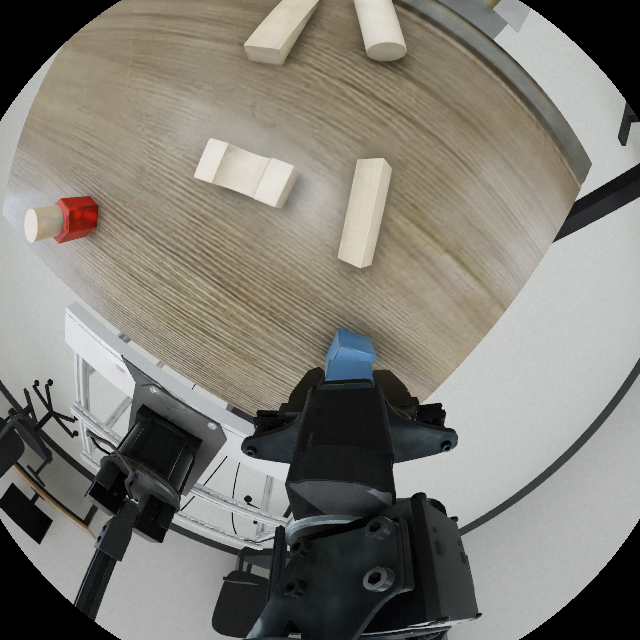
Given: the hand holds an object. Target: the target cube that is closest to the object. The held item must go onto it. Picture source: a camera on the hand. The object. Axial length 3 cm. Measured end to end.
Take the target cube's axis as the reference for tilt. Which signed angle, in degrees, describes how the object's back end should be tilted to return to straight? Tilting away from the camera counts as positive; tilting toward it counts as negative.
+8°
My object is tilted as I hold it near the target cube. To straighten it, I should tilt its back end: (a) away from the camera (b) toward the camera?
a
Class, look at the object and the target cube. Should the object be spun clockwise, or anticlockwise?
clockwise
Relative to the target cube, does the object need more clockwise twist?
Yes.
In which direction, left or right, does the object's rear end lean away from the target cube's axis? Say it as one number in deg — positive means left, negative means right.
3
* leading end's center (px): x=348, y=378
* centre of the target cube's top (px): x=350, y=367
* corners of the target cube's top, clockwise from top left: x=339, y=344, x=377, y=356, x=360, y=387, x=324, y=377
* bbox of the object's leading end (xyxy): [327, 358, 371, 396]
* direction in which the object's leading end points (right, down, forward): [0.10, -0.27, 0.96]
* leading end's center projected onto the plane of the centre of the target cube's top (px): x=347, y=367
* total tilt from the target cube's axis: 9°
